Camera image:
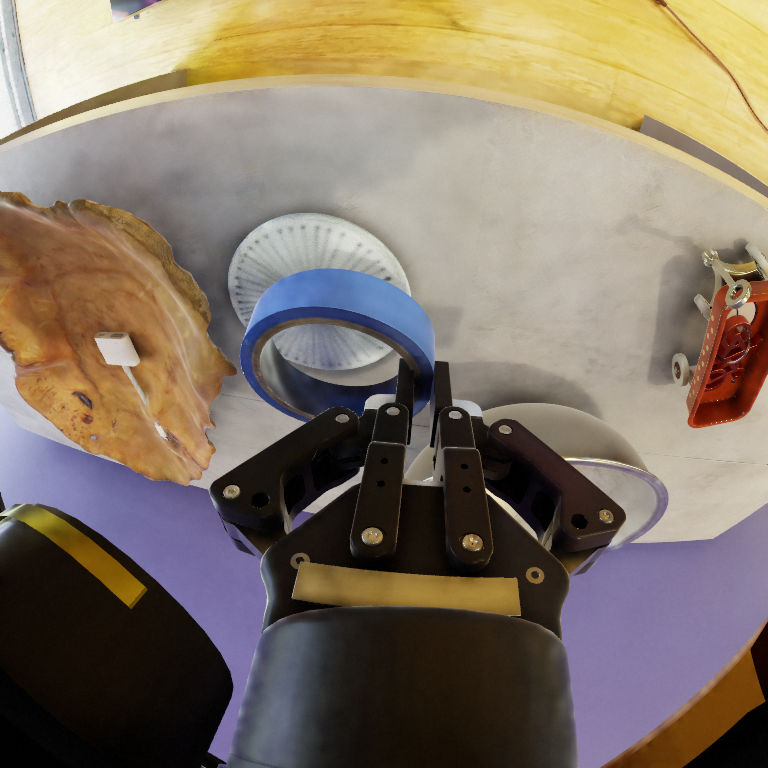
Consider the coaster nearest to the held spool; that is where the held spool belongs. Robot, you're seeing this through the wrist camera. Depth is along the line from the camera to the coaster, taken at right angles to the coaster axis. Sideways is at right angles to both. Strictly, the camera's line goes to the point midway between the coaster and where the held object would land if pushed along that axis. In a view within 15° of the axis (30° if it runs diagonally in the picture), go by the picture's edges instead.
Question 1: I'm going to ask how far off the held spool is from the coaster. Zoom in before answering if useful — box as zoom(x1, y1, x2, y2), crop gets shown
zoom(140, 80, 510, 450)
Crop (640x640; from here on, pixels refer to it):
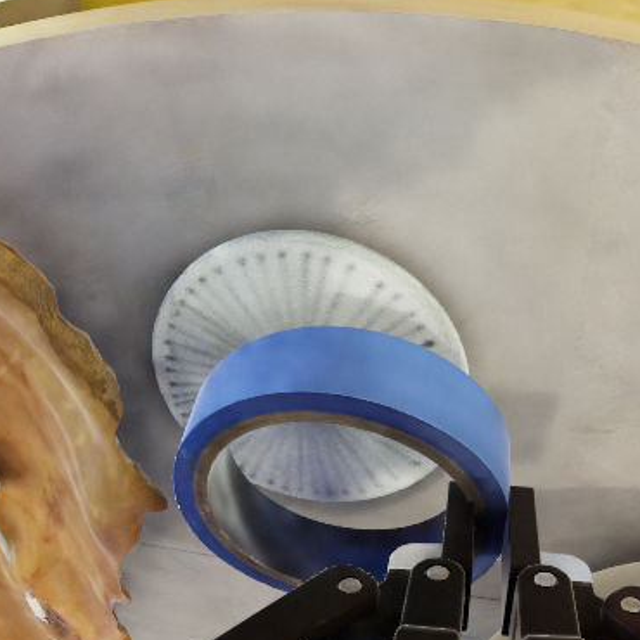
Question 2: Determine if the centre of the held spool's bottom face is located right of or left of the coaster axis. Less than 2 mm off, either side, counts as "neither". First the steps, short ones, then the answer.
Leading end at (348, 454), coaster at (301, 389)
Gap along the axis ≈ 21.8 mm
Pushed straight on, it lands at (363, 407)
Its miss has a component of 64.8 px right
Scale that way ≈ 3.17 px/mm
Offset = 64.8 / 3.17 = 20.4 mm
Answer: Right
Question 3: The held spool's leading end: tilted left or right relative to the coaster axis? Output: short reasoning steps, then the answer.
Leading end at (348, 454)
20 mm back along its center line: (337, 508)
If it were straight, that would be at (333, 504)
The difference has a component of 5.8 px right
At about 3.65 px/mm, that's 5.8 / 3.65 = 1.6 mm
Its rear end leans asin(1.6 / 20) = 5° that way, so its leading end points left
Answer: Left
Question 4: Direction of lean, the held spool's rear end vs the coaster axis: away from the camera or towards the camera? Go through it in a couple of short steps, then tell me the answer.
Leading end at (348, 454)
20 mm back along its center line: (337, 508)
If it were straight, that would be at (333, 504)
The difference has a component of 3.3 px away from the camera
At about 2.39 px/mm, that's 3.3 / 2.39 = 1.4 mm
Its rear end leans asin(1.4 / 20) = 4° that way, so its leading end points towards the camera
Answer: Away
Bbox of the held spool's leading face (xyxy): [194, 325, 509, 545]
